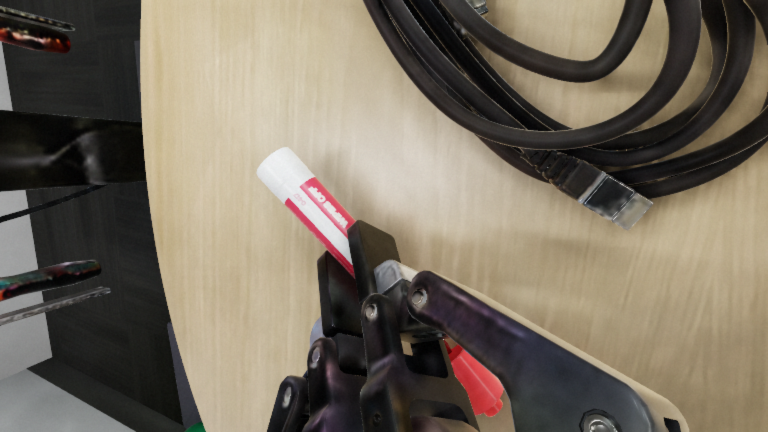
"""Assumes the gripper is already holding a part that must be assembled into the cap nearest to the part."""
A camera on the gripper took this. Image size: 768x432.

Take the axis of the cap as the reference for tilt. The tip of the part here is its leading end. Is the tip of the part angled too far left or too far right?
Too far right
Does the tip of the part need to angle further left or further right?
Further left
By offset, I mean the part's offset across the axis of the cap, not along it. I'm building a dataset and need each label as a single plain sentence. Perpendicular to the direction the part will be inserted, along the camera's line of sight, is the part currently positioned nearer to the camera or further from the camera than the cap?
It is positioned nearer to the camera.
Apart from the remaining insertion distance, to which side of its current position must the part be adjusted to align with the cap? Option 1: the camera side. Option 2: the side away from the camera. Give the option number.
2
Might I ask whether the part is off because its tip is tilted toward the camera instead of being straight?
No
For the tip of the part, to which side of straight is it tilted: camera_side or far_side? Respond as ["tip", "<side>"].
["tip", "far_side"]
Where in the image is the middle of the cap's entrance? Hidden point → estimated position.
(451, 355)
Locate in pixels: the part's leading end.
(449, 352)
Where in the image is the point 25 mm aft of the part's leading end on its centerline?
(410, 310)
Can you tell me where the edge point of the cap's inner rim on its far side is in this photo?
(449, 351)
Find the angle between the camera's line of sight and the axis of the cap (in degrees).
75
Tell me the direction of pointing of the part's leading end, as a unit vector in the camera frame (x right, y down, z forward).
[0.68, 0.73, 0.02]
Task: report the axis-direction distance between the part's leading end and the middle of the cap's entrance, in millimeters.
2.2
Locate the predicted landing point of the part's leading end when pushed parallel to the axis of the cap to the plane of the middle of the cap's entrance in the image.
(453, 356)
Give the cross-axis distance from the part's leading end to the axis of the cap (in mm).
2.5
